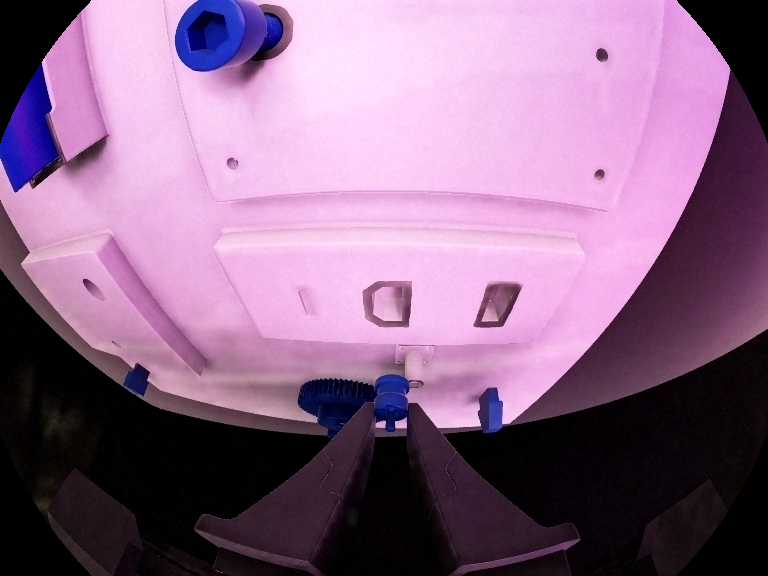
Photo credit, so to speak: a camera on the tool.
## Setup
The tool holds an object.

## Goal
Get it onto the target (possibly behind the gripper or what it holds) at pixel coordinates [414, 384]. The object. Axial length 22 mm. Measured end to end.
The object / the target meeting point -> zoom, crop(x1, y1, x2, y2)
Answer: crop(330, 350, 430, 450)
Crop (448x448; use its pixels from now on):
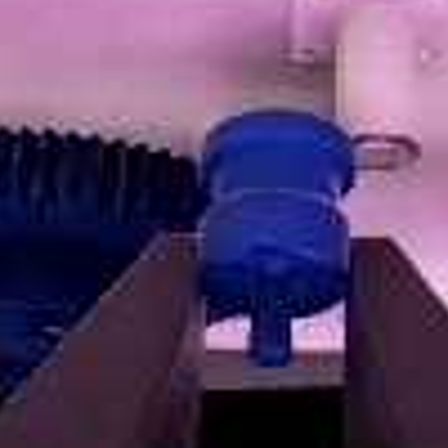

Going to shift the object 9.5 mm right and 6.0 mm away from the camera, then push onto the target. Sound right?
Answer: No. Swing the object's tail end 12° away from the camera, pivoting on its leading end. Then make that move, and slide it straight on.
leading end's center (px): (278, 150)
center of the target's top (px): (377, 155)
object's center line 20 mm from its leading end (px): (270, 337)
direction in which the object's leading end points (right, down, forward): [0.05, -0.57, 0.82]
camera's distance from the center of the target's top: 12.7 cm
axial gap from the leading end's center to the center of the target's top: 2.1 mm
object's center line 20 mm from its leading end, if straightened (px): (270, 354)
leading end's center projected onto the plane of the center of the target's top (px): (279, 129)
